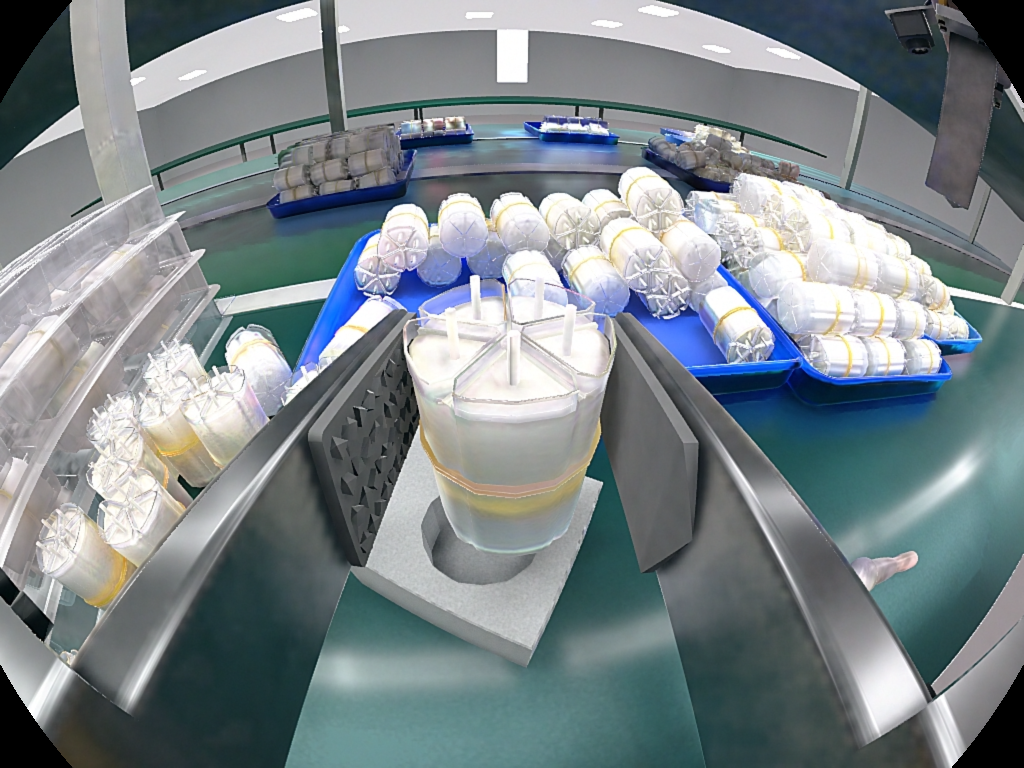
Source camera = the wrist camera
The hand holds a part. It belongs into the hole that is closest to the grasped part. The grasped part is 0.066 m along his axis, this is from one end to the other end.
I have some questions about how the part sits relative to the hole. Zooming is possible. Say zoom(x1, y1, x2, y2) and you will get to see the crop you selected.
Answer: zoom(180, 180, 680, 680)
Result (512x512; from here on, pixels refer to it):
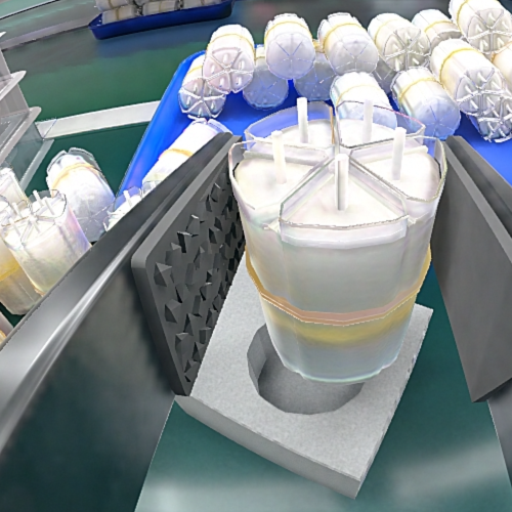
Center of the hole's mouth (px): [308, 357]
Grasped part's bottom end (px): [337, 327]
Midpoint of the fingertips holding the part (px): [338, 188]
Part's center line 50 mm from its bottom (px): [337, 189]
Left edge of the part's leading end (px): [270, 330]
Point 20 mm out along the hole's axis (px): [304, 326]
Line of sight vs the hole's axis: 27 deg
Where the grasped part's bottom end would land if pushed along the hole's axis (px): [337, 363]

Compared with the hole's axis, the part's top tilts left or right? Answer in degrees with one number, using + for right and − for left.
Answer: 0

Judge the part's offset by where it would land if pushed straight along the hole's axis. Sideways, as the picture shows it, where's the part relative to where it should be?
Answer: Too far right

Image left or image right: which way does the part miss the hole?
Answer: Image right

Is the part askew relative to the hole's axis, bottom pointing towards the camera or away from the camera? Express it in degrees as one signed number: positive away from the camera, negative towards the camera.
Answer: -1

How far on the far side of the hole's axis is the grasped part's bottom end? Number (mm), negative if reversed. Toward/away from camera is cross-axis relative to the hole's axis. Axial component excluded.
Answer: -2.9

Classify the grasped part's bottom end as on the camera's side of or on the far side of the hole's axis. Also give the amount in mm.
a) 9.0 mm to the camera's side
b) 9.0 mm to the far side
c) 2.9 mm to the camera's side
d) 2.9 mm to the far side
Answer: c
